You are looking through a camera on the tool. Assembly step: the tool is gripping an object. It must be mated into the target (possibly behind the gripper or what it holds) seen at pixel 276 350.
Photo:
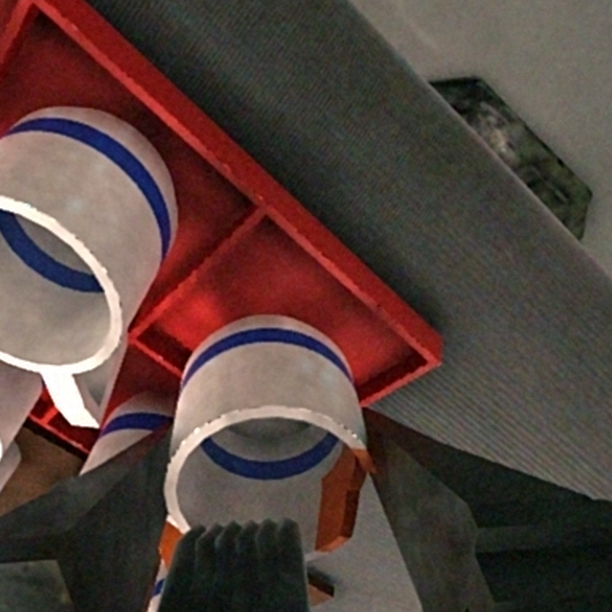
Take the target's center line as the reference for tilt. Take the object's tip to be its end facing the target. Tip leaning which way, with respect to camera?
Away from the camera.
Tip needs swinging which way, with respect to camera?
Toward the camera.
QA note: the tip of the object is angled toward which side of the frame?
Left
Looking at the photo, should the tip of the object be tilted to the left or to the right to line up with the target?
To the right.
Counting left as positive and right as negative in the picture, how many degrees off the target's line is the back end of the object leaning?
-9°
